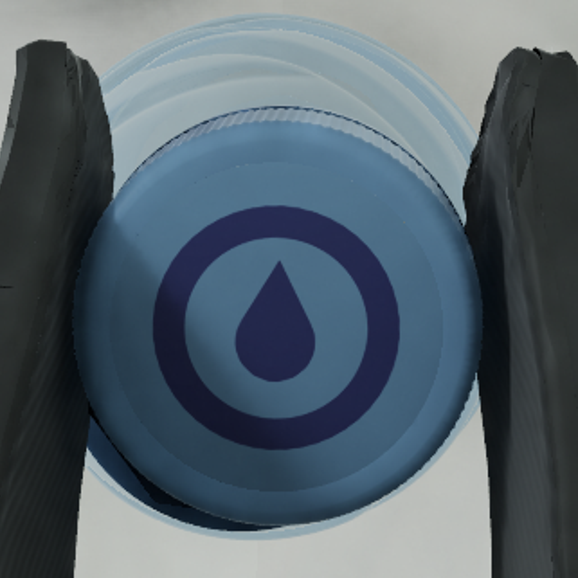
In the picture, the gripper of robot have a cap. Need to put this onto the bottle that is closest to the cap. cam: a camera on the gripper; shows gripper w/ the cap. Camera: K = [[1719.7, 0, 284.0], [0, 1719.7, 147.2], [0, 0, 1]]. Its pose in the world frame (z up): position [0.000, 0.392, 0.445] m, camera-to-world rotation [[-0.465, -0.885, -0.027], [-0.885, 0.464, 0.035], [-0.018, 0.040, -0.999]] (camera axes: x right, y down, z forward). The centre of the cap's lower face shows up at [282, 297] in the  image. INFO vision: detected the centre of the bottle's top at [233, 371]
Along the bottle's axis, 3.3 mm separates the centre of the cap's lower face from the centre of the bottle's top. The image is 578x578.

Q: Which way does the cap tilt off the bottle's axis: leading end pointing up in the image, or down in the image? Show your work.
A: Leading end at [282, 297]
10 mm back along its center line: [277, 320]
If it were straight, that would be at [280, 313]
The difference has a component of 6.2 px down in the image
At about 13.23 px/mm, that's 6.2 / 13.23 = 0.5 mm
Its back end leans asin(0.5 / 10) = 3° that way, so its leading end points up in the image
=> Up
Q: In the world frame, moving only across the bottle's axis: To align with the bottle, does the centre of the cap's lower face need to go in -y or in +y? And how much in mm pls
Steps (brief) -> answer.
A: Move right ≈ -4.2 mm, along [-0.46, -0.89, 0.00]
Move down in the image ≈ 6.7 mm, along [-0.89, 0.46, 0.00]
y: -4.2 × -0.89 + 6.7 × 0.46 = 6.8 mm
=> +y, 6.8 mm
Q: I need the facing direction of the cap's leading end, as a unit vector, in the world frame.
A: [0.03, -0.04, -1.00]
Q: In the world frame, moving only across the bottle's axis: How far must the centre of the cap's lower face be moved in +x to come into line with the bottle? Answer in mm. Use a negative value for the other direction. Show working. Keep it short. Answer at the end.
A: Move right ≈ -4.2 mm, along [-0.46, -0.89, 0.00]
Move down in the image ≈ 6.7 mm, along [-0.89, 0.46, 0.00]
x: -4.2 × -0.46 + 6.7 × -0.89 = -4.0 mm
=> -4.0
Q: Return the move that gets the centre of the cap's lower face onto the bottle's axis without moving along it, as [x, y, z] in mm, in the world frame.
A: [-4.0, 6.8, 0.0]
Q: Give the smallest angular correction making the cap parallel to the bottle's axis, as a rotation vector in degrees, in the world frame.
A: [2, 2, 0]
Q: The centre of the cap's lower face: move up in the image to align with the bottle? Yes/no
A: No
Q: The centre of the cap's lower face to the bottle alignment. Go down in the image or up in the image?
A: Down
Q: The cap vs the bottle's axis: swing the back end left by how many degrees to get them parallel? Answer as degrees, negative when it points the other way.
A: -1
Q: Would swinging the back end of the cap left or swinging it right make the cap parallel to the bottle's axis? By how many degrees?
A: Right, 1 degree
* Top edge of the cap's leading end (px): [282, 104]
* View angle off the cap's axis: 10 degrees
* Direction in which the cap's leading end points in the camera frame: [0.04, -0.09, 1.00]
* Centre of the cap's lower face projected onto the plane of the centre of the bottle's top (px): [283, 291]
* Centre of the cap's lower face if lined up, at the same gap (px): [231, 378]
